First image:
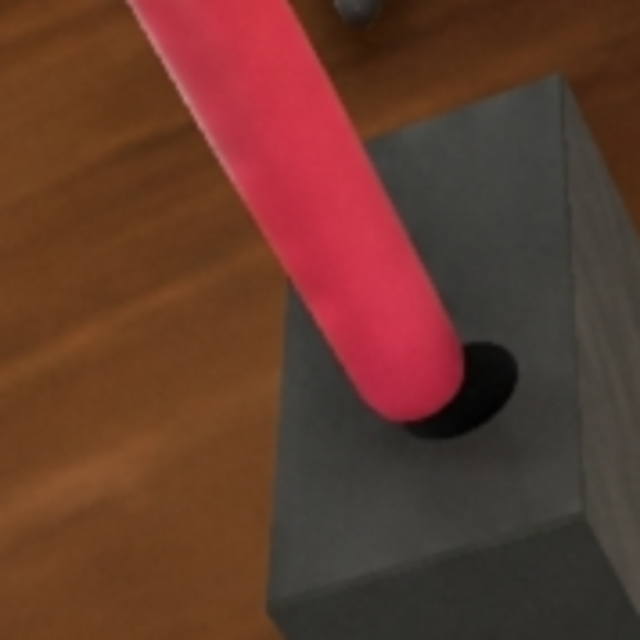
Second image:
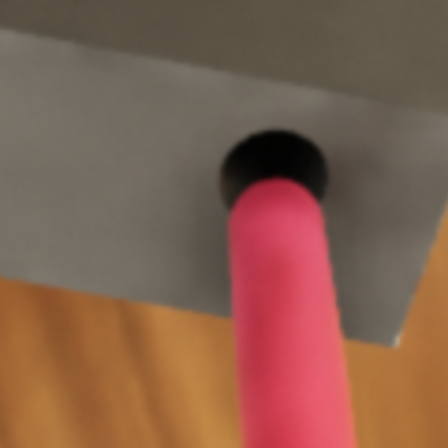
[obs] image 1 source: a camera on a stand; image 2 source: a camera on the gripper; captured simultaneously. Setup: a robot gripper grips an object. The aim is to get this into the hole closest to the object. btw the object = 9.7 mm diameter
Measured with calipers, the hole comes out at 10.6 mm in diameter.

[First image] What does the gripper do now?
Move the object 2.4 mm right. Then slide it straight in.
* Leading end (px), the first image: [424, 393]
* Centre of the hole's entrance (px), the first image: [457, 390]
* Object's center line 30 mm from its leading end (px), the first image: [264, 104]
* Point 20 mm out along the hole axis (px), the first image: [352, 206]
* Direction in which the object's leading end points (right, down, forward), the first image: [0.39, 0.63, 0.67]
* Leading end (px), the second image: [273, 208]
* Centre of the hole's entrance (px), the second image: [273, 179]
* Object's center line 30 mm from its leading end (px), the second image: [292, 386]
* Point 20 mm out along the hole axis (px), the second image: [283, 296]
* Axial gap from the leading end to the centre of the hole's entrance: 1.3 mm
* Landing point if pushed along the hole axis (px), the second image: [273, 201]
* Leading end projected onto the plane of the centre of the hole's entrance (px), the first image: [430, 404]
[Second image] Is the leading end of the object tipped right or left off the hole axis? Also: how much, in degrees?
0°
